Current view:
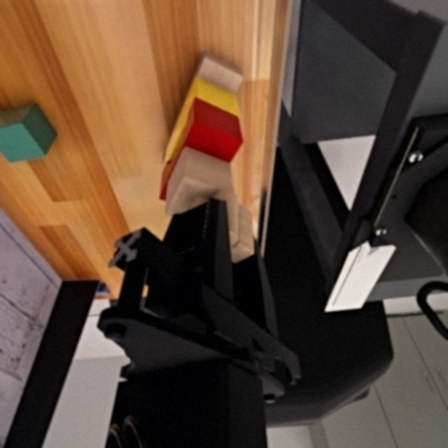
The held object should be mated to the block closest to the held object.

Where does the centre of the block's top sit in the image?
(199, 206)
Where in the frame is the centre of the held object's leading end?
(220, 209)
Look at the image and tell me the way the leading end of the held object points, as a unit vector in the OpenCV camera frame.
[0.04, -0.77, 0.64]
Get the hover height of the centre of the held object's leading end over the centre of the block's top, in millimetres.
3.2
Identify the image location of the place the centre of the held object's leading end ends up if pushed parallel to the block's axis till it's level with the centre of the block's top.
(220, 205)
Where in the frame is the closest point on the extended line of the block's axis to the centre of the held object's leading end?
(199, 210)
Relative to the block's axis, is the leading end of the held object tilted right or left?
Right
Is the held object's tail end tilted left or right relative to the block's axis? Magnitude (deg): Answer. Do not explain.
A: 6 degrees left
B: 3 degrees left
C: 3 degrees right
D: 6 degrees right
A
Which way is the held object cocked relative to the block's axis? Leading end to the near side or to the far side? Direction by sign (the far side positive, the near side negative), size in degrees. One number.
-2
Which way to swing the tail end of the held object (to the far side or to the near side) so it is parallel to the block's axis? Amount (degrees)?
2 degrees to the near side
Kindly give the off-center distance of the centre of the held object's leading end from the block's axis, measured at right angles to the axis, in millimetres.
11.1
